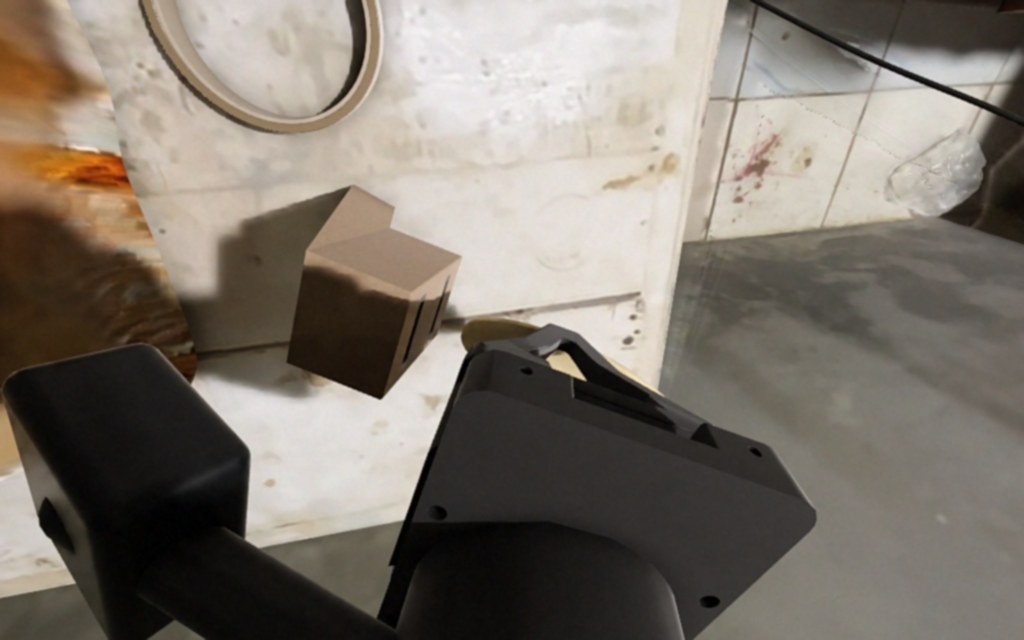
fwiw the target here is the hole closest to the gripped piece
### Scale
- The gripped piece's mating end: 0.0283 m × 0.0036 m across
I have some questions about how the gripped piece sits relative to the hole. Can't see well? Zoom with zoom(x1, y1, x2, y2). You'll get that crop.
zoom(340, 200, 540, 400)
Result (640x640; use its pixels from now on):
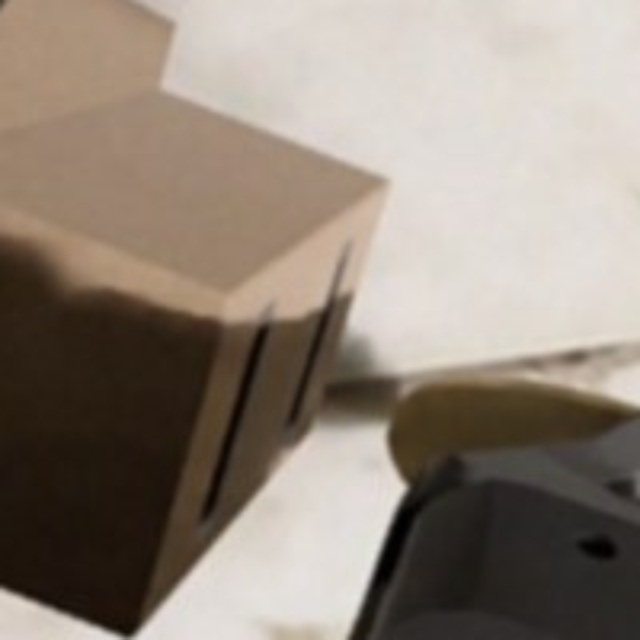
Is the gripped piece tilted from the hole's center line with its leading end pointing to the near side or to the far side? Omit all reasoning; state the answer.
far side
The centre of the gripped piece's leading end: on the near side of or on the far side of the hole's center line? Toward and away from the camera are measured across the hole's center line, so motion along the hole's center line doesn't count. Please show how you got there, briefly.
Leading end at (393, 416), hole at (233, 426)
Gap along the axis ≈ 18.4 mm
Pushed straight in, it lands at (267, 366)
Its miss has a component of 8.5 px to the far side
Scale that way ≈ 1.61 px/mm
Offset = 8.5 / 1.61 = 5.3 mm
Answer: far side
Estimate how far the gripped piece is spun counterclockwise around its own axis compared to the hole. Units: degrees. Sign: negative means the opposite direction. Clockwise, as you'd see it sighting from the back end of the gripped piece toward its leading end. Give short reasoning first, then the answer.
Across its leading end, its midline runs from (381, 448) to (405, 383)
Matched to the hole, that would run from (381, 448) to (406, 383)
So it's rolled about 1° counterclockwise
Answer: 1
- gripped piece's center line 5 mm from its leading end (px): (427, 431)
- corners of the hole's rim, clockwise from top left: (256, 330), (271, 318), (212, 513), (197, 530)
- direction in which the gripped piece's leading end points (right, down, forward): [-0.91, -0.41, 0.05]
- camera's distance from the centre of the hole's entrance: 17.6 cm
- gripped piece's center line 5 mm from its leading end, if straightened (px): (428, 430)
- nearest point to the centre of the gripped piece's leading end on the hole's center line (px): (364, 477)
